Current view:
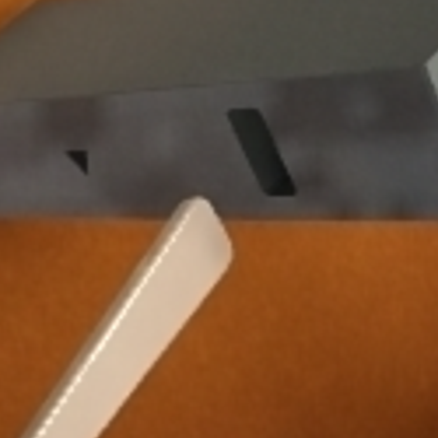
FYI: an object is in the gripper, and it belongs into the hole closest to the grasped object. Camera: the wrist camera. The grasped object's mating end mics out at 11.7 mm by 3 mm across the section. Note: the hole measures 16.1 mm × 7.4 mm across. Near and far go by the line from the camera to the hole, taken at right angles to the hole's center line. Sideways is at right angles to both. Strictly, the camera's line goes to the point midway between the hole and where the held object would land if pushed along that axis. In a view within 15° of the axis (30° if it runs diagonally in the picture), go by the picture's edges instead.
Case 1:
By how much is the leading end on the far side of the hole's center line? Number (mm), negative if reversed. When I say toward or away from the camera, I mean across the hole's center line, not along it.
-10
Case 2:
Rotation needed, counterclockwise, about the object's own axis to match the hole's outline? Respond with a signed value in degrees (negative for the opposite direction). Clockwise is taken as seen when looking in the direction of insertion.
-1
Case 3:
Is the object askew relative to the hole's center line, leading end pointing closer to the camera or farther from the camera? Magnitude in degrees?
9 degrees farther
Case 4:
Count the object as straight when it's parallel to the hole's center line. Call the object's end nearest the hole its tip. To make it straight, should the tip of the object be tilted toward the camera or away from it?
The tip should be tilted 9° toward the camera.
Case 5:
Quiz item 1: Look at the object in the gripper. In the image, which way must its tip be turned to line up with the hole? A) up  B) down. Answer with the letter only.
B
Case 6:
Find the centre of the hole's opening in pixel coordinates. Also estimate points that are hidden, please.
(261, 152)
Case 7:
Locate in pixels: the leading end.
(213, 222)
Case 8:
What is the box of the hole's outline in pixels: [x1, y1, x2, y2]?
[223, 107, 299, 196]
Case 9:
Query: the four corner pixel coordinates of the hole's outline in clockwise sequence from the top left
(223, 109), (258, 107), (299, 196), (264, 196)
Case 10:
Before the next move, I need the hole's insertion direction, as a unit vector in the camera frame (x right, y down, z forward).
[0.66, -0.64, 0.40]
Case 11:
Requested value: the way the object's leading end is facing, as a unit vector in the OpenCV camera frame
[0.51, -0.67, 0.53]
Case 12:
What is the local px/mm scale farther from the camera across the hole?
4.0
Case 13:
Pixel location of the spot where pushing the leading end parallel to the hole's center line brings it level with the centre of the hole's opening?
(304, 135)
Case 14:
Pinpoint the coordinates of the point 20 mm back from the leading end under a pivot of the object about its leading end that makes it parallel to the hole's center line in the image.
(126, 307)
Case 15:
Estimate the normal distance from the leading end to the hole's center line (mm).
11
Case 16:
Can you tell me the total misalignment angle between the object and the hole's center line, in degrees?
12
